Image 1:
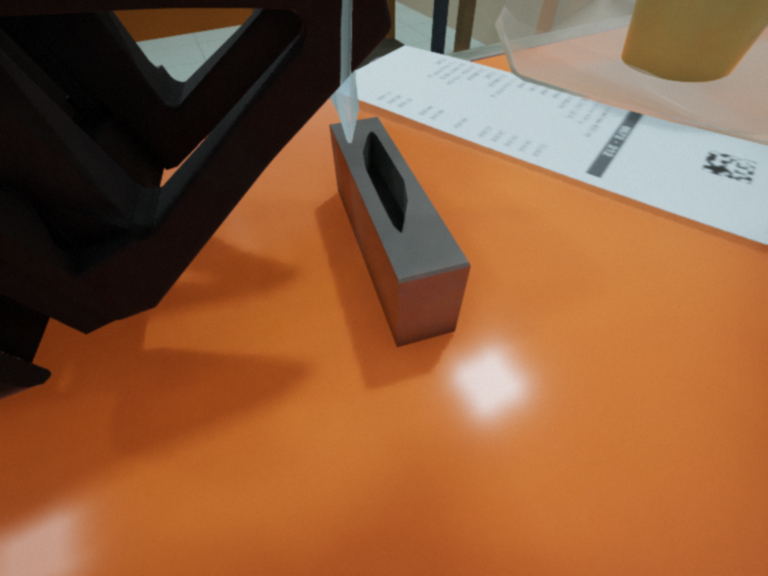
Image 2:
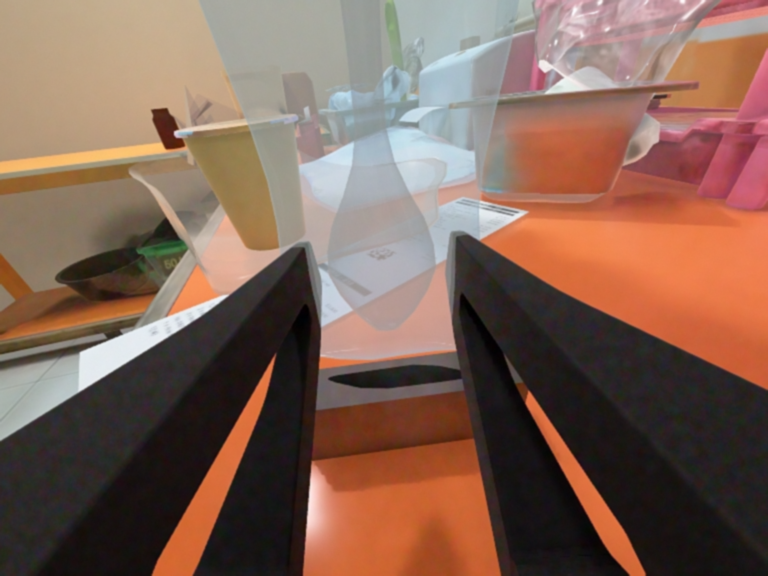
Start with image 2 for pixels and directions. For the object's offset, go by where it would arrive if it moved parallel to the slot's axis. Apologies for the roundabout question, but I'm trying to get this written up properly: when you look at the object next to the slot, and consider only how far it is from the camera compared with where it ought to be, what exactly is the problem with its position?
It's too close to the camera

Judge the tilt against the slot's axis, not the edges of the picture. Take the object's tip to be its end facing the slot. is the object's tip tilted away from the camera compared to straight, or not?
no

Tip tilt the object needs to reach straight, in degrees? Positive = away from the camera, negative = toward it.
+2.6°

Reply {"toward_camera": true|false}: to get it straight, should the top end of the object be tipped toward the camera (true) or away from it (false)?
{"toward_camera": true}

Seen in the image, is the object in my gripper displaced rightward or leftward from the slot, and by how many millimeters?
Leftward, 3.1 mm
